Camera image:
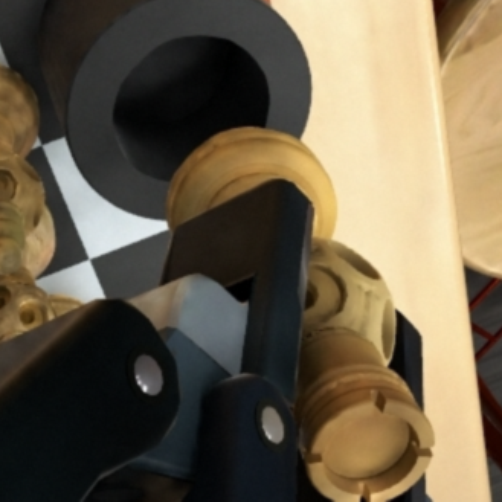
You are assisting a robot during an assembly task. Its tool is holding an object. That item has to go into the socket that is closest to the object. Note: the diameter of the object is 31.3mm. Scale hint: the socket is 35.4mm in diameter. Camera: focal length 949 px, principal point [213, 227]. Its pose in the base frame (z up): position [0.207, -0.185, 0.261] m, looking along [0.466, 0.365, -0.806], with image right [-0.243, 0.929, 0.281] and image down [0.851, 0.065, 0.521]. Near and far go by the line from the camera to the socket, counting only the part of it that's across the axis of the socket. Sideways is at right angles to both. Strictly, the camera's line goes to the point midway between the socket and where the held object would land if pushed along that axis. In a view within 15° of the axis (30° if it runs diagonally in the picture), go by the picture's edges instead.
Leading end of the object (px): [246, 202]
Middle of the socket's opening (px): [193, 113]
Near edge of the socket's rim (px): [153, 48]
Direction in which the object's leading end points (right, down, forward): [-0.17, -0.41, 0.90]
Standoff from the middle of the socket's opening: 35 mm
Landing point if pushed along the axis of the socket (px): [197, 122]
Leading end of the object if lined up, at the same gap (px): [242, 192]
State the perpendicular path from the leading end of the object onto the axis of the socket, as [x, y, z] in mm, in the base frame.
[-2.2, -1.5, 0.0]
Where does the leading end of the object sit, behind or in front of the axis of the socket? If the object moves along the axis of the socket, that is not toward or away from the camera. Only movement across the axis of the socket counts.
Behind
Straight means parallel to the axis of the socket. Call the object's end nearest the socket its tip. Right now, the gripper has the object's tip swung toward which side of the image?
Right
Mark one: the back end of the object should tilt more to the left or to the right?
right
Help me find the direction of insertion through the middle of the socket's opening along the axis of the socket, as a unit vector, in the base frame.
[0.00, 0.00, -1.00]
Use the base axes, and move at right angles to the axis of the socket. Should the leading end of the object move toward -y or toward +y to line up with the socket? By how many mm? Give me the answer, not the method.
2 mm -y
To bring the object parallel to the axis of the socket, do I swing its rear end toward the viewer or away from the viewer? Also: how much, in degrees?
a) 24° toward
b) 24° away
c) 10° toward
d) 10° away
d
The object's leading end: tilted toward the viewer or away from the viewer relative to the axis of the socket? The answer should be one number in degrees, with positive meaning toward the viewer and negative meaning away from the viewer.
-10
